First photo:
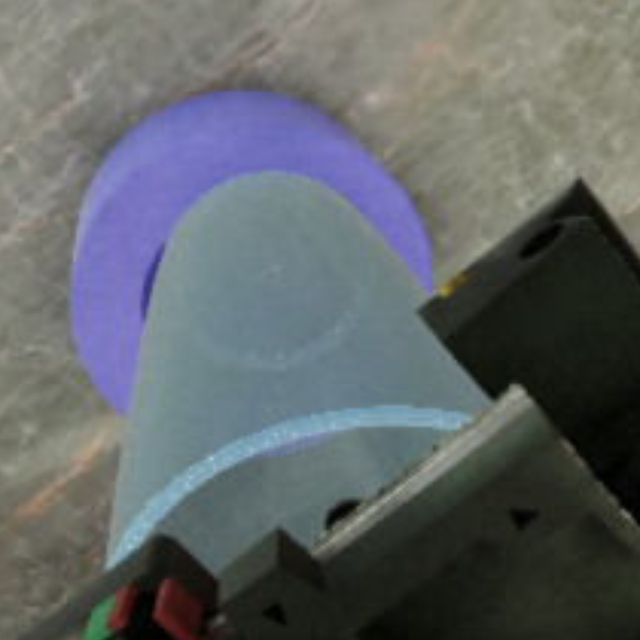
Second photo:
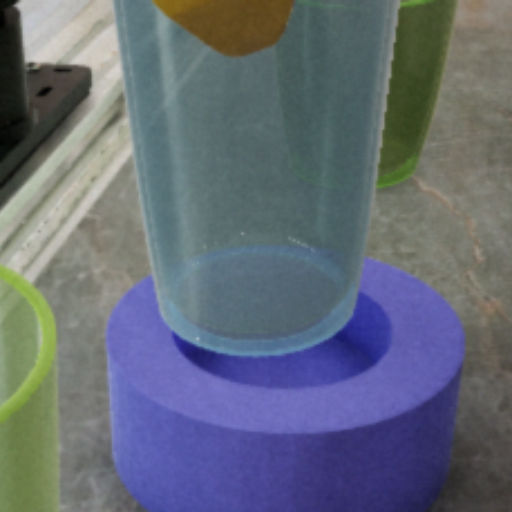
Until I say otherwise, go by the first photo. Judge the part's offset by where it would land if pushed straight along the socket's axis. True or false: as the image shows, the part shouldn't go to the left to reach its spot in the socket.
False

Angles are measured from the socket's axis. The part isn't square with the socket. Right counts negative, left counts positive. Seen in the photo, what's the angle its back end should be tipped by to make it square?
-3°

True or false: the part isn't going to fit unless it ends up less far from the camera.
False

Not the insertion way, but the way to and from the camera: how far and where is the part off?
10.7 mm too close to the camera
